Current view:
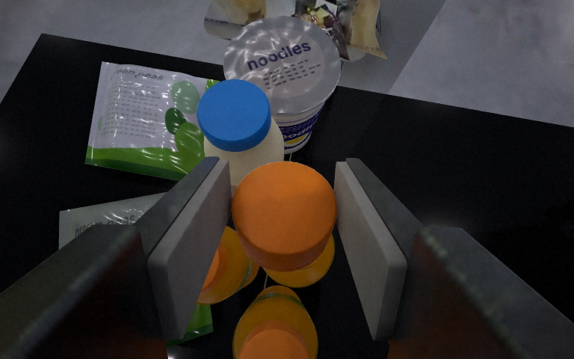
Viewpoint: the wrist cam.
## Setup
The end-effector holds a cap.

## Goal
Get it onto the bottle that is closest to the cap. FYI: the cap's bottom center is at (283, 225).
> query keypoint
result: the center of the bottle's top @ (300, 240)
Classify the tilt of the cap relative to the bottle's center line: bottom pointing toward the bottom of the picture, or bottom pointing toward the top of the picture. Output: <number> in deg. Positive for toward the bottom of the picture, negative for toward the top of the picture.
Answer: 15
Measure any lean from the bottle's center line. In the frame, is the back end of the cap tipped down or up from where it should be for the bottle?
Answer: up
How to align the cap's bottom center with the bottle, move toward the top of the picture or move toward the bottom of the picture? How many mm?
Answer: down, 2.1 mm
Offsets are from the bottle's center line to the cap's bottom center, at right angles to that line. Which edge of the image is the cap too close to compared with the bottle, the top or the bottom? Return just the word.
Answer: top
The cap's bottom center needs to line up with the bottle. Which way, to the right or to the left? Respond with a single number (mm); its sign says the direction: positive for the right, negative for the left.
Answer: 8.5
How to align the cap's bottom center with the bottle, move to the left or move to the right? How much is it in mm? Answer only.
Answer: right, 8.5 mm
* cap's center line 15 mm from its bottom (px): (284, 206)
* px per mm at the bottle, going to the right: 2.0
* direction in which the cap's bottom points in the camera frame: [-0.03, 0.53, 0.84]
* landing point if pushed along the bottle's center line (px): (282, 236)
